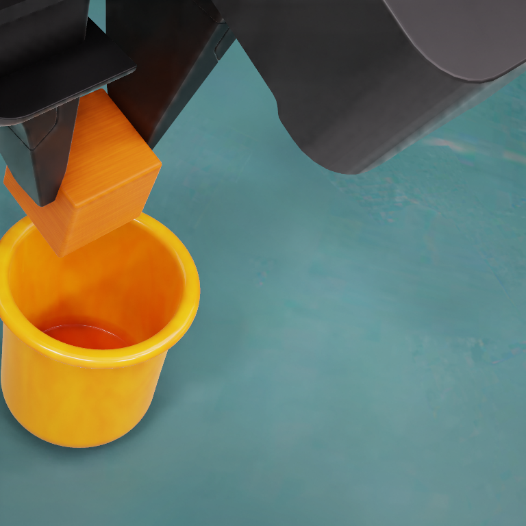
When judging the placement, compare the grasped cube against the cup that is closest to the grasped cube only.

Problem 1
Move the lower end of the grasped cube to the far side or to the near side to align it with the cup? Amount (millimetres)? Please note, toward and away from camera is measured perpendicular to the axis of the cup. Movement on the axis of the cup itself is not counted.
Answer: 7.2 mm to the far side

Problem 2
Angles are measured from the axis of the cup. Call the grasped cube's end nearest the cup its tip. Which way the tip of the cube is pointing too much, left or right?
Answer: It points too much to the left.

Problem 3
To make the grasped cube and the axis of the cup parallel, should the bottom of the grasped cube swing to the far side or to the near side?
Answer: near side

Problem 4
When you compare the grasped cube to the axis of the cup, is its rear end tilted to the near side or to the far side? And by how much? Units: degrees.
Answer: 10° to the near side

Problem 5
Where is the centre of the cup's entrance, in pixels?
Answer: (97, 275)

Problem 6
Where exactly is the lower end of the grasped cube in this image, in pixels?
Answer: (72, 199)

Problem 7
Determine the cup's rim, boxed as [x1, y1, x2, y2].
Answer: [6, 208, 185, 348]

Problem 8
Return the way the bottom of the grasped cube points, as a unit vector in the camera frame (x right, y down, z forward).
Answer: [-0.31, 0.47, 0.83]

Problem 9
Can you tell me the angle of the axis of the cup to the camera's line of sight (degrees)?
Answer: 39

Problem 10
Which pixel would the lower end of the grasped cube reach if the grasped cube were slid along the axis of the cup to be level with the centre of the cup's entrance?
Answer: (59, 289)

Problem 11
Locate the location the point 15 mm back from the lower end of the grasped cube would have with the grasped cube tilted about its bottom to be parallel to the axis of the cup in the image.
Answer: (78, 158)
